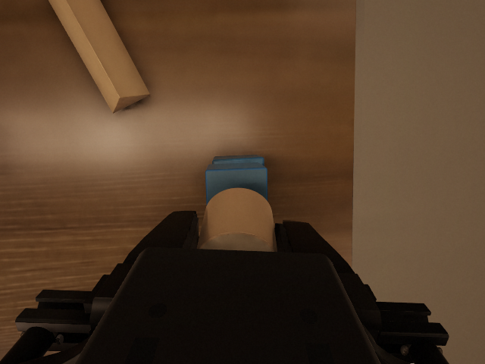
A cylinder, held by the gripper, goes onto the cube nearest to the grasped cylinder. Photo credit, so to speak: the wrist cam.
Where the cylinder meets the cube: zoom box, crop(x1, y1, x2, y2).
crop(180, 110, 350, 280)
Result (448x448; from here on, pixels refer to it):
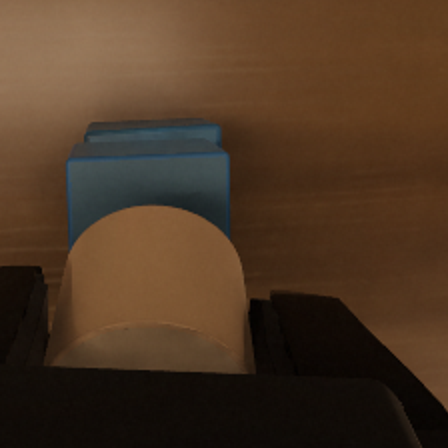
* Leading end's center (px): x=153, y=280
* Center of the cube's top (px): x=150, y=234
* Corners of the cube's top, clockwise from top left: x=62, y=156, x=231, y=150, x=233, y=307, x=70, y=315
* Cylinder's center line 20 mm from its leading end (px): x=150, y=364
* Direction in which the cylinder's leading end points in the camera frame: [0.01, -0.48, 0.88]
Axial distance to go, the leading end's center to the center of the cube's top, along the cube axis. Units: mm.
Hard to tell from nearly end-on: roughly 3 to 17 mm. A look from the side would help.
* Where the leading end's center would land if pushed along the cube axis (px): x=150, y=267
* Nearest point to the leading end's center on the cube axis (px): x=153, y=245
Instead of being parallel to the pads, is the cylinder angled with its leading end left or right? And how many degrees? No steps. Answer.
0°
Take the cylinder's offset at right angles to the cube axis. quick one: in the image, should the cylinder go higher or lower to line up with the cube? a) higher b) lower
a
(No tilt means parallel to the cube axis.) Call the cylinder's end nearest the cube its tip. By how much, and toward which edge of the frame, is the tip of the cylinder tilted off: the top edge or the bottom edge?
20° toward the top edge
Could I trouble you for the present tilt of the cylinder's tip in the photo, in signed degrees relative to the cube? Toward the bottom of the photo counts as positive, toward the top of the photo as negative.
-20°
